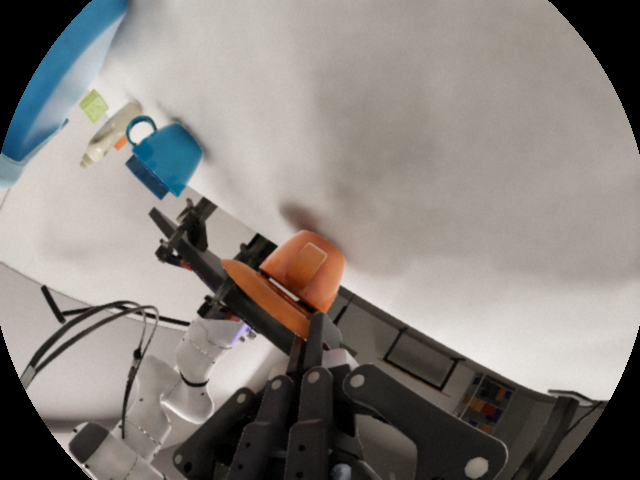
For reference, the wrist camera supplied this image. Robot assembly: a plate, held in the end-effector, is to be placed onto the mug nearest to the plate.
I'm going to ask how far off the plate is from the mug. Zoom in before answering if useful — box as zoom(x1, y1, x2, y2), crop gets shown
zoom(240, 210, 390, 360)
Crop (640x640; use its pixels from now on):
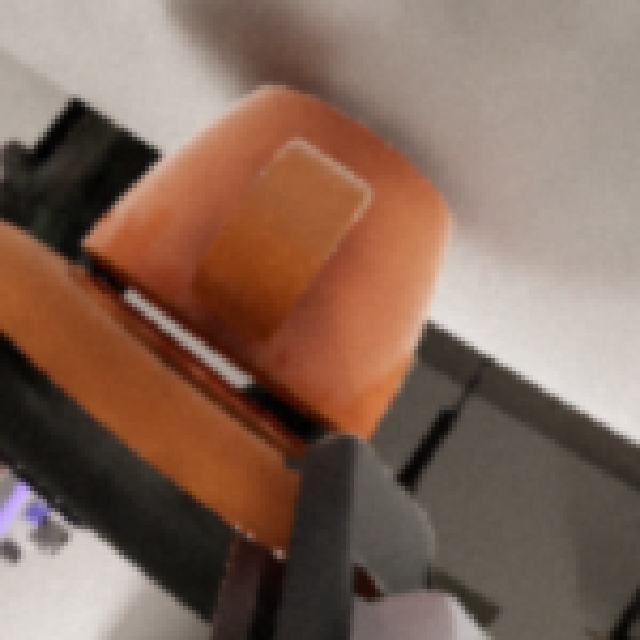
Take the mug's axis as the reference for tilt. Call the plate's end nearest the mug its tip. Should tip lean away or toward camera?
away
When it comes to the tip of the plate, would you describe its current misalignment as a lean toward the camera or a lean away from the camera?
Toward
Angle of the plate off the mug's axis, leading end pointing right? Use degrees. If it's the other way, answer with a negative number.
+3.0
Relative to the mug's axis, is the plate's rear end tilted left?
Yes
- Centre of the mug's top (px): [218, 350]
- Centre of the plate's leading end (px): [203, 368]
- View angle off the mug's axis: 88.2°
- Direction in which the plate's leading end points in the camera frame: [0.61, -0.75, 0.23]
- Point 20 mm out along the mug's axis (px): [150, 444]
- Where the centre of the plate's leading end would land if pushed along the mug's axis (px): [218, 347]
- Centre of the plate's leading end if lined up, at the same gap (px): [204, 370]
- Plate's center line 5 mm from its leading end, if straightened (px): [184, 393]
